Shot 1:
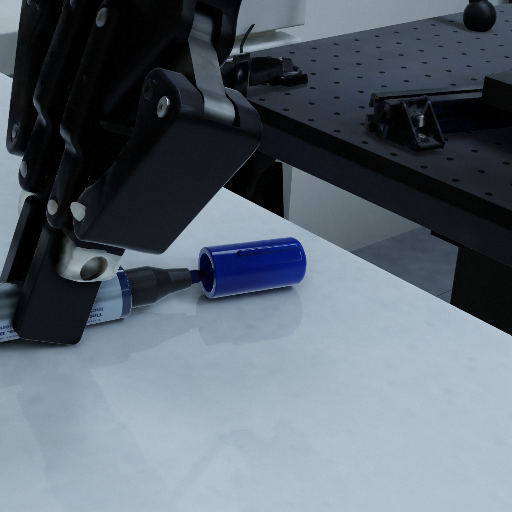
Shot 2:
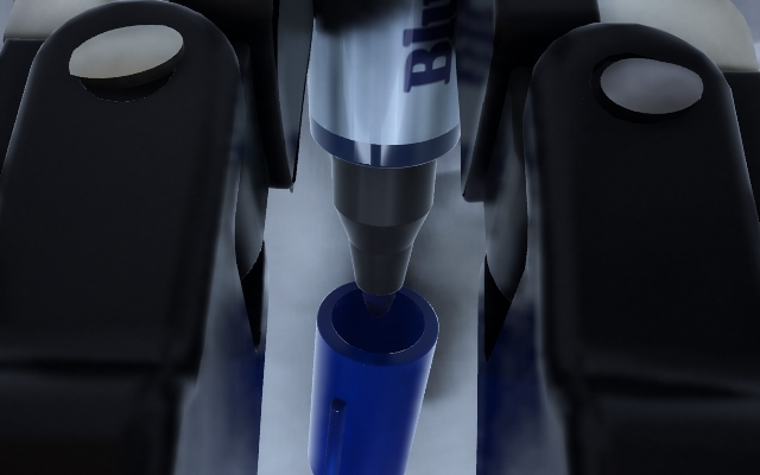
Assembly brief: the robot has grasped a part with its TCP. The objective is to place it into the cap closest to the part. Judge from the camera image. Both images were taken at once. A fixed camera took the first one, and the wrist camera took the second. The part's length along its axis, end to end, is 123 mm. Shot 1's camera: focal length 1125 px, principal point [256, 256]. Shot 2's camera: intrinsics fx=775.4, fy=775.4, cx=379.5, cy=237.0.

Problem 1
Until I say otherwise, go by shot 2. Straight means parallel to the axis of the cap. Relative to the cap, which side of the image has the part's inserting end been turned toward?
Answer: Right
